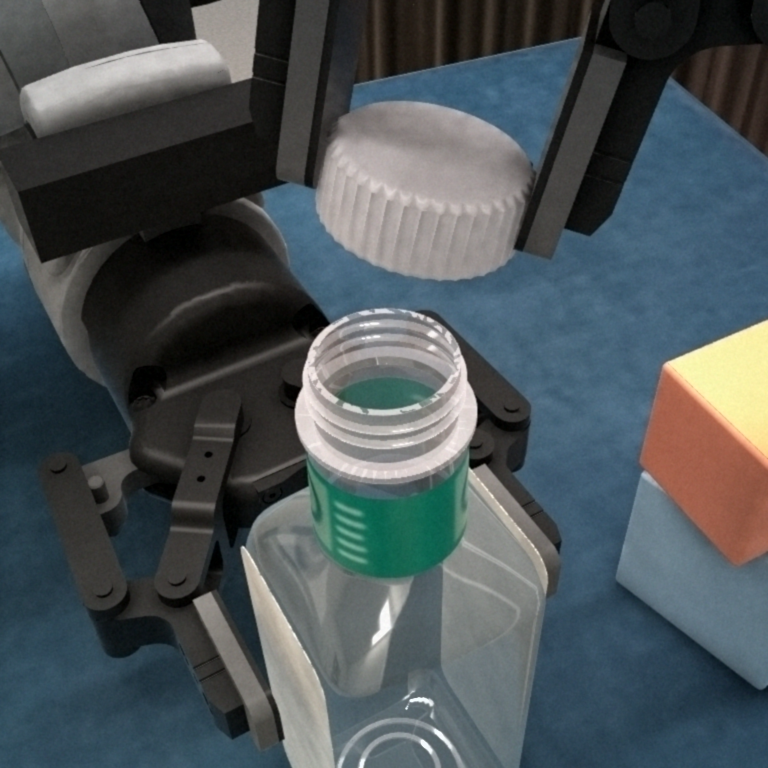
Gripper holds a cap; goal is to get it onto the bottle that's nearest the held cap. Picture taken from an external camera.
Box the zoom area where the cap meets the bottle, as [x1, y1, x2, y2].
[160, 100, 580, 520]
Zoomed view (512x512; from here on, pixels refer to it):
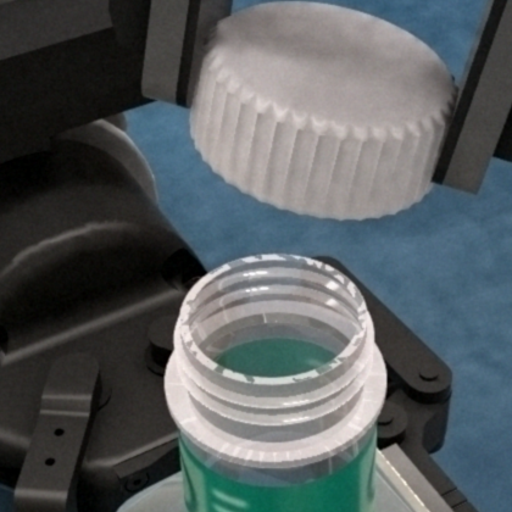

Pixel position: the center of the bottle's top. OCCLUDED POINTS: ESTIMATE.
(273, 315)

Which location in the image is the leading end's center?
(314, 145)

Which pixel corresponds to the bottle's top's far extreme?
(273, 253)

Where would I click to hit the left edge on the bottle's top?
(178, 317)

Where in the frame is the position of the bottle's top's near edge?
(273, 385)

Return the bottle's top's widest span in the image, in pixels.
189

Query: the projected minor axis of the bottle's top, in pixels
130

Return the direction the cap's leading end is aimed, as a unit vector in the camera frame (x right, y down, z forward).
[-0.18, 0.73, 0.65]

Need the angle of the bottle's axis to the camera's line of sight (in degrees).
46.1

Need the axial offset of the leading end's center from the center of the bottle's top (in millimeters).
30.0

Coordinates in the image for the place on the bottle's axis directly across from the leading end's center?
(268, 164)

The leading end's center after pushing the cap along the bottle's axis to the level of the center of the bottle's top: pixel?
(314, 296)

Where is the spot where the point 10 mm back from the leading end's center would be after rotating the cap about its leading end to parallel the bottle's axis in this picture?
(314, 86)

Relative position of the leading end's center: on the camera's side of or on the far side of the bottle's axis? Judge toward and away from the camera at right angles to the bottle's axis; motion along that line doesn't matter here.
Far side

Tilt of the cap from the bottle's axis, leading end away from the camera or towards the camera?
Towards

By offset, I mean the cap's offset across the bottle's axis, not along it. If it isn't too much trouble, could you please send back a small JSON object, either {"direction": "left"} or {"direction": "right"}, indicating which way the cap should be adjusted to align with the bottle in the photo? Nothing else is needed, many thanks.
{"direction": "left"}

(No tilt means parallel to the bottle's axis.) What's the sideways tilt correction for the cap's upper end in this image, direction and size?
Left, 12.0°

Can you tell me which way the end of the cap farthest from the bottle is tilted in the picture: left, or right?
Right
